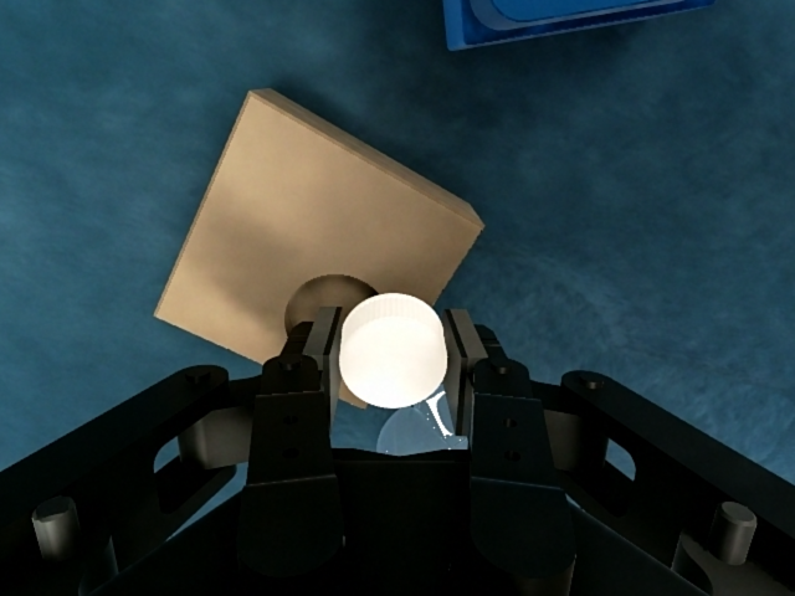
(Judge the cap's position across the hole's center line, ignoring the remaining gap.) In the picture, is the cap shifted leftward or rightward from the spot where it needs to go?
It's shifted rightward.
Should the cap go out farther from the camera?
No
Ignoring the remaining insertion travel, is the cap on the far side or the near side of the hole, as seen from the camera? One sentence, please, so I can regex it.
It is on the far side.
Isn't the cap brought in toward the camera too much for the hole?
No
